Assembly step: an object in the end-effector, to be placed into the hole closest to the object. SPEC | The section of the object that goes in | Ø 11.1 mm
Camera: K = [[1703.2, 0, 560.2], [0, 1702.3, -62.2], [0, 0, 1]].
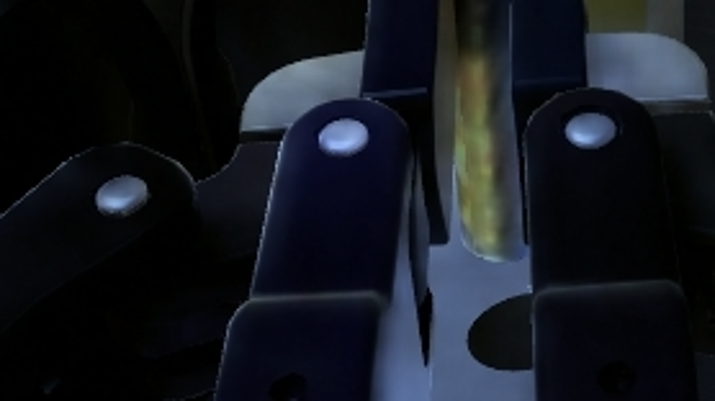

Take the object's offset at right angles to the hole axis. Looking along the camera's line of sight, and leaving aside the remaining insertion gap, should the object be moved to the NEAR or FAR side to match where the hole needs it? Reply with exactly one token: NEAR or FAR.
FAR

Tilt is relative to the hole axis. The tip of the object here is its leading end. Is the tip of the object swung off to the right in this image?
No.

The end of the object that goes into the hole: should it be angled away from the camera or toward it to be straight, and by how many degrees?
Toward the camera, 7°
